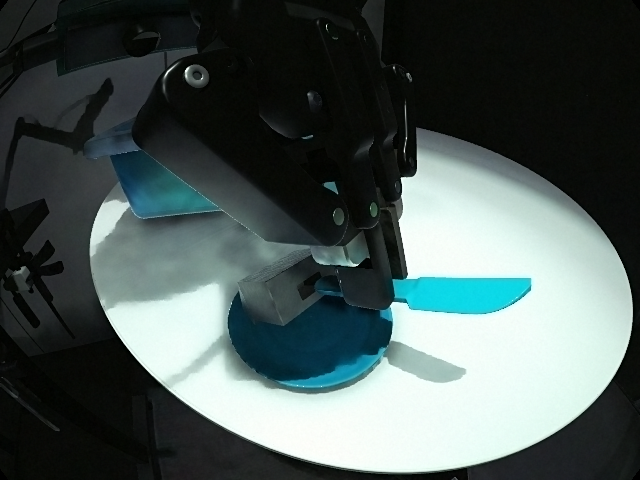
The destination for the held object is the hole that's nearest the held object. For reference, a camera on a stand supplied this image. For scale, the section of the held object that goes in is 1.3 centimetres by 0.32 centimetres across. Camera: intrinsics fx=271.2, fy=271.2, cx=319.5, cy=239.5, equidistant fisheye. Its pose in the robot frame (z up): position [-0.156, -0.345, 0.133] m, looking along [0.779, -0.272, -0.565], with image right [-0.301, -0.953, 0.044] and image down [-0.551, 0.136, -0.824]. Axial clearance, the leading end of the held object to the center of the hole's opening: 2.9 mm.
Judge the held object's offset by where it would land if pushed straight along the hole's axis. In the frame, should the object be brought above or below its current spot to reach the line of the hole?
Below
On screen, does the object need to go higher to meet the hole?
No
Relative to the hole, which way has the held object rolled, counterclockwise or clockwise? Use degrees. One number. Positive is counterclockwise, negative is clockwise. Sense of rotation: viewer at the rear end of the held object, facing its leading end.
11
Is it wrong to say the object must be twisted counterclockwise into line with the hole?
Yes
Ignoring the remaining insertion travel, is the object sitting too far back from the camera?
Yes.
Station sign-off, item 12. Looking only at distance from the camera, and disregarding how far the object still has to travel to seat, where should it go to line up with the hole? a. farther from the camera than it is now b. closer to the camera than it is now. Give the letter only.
b
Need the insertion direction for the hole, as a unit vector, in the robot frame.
[0.69, 0.49, -0.53]
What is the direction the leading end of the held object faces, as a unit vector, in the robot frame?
[0.72, 0.53, -0.44]
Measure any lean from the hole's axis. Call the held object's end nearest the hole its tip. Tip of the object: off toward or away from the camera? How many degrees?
Toward, 3°
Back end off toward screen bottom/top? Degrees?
Toward screen bottom, 4°
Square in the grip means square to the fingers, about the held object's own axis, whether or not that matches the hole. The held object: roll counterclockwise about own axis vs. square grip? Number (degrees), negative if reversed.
4
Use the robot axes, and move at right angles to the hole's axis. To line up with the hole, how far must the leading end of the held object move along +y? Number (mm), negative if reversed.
1.8
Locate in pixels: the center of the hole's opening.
(311, 285)
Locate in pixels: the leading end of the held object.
(317, 283)
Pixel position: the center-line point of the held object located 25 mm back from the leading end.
(355, 286)
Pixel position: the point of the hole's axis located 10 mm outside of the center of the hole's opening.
(324, 285)
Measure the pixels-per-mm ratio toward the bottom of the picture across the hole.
1.8
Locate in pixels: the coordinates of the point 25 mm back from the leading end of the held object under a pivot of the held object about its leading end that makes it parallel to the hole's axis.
(353, 282)
